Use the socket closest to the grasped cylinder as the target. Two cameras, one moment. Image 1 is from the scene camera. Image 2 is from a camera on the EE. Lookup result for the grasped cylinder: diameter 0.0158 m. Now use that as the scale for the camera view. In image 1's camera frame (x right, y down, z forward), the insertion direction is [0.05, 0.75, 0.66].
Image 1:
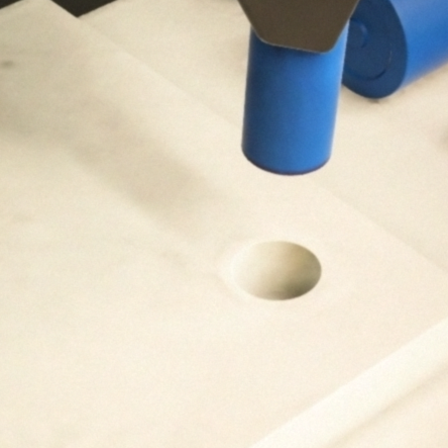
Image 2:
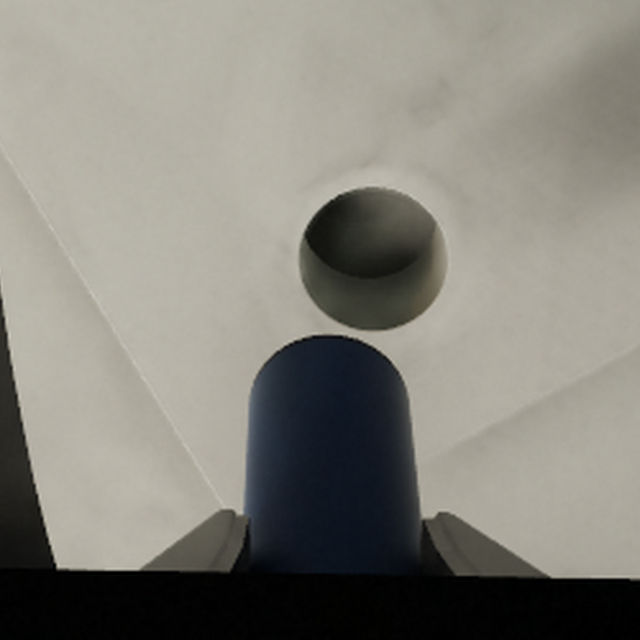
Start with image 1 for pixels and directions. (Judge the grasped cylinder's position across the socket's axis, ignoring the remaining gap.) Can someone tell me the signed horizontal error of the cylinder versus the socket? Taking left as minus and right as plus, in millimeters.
+1 mm
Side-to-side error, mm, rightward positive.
1 mm
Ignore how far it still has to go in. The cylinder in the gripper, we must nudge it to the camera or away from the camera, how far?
Away from the camera, 6 mm.
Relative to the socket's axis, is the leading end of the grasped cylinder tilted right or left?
left
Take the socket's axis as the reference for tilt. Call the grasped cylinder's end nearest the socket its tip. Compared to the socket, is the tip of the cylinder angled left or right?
Left.
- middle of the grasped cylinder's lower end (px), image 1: [286, 149]
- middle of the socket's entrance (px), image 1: [276, 269]
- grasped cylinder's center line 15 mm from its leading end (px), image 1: [293, 78]
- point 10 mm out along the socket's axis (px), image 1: [276, 230]
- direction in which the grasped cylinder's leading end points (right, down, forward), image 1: [-0.02, 0.75, 0.66]
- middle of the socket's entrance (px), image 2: [373, 259]
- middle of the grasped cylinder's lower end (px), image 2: [329, 406]
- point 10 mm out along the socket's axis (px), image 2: [377, 297]
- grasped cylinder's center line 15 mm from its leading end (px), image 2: [331, 500]
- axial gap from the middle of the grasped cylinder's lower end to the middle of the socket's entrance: 34 mm
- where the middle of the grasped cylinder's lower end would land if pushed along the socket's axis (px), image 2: [322, 260]
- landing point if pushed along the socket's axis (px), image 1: [283, 289]
